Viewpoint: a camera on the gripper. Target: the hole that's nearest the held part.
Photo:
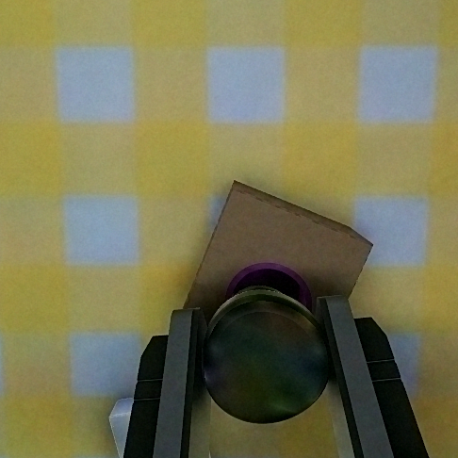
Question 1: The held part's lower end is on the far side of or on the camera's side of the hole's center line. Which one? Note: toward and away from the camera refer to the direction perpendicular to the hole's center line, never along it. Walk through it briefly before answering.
Leading end at (261, 318), hole at (268, 304)
Gap along the axis ≈ 7.7 mm
Pushed straight in, it lands at (260, 308)
Its miss has a component of 3.4 px away from the camera
Scale that way ≈ 3.06 px/mm
Offset = 3.4 / 3.06 = 1.1 mm
Answer: far side
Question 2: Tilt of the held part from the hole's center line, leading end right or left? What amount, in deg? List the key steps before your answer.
Leading end at (261, 318)
20 mm back along its center line: (262, 347)
If it were straight, that would be at (264, 352)
The difference has a component of 1.7 px left
At about 4.07 px/mm, that's 1.7 / 4.07 = 0.4 mm
Its rear end leans asin(0.4 / 20) = 1° that way, so its leading end points right
Answer: right, 1°
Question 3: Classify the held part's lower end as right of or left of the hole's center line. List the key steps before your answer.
Leading end at (261, 318), hole at (268, 304)
Gap along the axis ≈ 7.7 mm
Pushed straight in, it lands at (260, 308)
Its miss has a component of 9.1 px left
Scale that way ≈ 3.19 px/mm
Offset = 9.1 / 3.19 = 2.9 mm
Answer: left
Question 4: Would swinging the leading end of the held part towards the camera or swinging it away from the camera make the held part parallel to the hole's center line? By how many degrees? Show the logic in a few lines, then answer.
Leading end at (261, 318)
20 mm back along its center line: (262, 347)
If it were straight, that would be at (264, 352)
The difference has a component of 5.4 px towards the camera
At about 3.86 px/mm, that's 5.4 / 3.86 = 1.4 mm
Its rear end leans asin(1.4 / 20) = 4° that way, so its leading end points away from the camera
Answer: towards, 4°
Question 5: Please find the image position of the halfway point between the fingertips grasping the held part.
(262, 344)
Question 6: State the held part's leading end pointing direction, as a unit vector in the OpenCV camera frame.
[0.03, -0.06, 1.00]
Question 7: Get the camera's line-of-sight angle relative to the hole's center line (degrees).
22°
